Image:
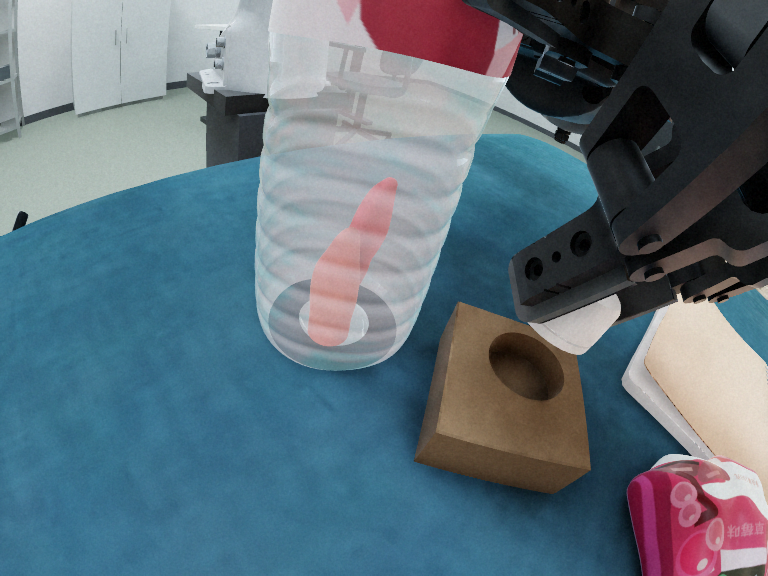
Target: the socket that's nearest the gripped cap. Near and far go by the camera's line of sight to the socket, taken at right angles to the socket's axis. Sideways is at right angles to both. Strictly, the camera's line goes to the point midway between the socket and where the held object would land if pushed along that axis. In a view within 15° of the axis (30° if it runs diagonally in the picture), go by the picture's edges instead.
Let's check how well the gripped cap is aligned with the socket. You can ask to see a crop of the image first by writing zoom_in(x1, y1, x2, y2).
zoom_in(440, 260, 630, 450)
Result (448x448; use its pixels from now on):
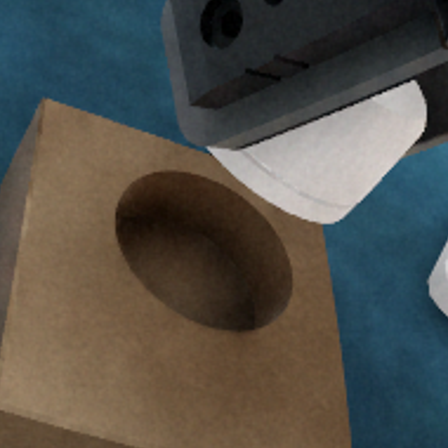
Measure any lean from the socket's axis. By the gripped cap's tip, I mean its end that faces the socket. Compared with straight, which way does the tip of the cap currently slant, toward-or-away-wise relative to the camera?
Toward the camera
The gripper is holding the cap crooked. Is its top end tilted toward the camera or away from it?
away
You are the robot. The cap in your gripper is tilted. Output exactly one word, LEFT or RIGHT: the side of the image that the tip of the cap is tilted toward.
LEFT
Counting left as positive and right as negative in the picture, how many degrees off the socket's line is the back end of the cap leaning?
-6°
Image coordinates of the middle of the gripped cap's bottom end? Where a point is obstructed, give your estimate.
(263, 144)
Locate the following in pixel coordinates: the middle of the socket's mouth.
(207, 247)
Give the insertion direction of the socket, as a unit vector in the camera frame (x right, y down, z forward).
[-0.21, 0.74, 0.64]
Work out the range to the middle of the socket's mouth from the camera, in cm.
14.3 cm
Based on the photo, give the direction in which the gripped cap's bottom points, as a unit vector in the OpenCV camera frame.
[-0.39, 0.72, 0.57]
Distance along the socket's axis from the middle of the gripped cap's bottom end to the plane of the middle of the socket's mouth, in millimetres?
22 mm
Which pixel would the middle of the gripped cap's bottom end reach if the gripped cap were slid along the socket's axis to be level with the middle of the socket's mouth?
(196, 237)
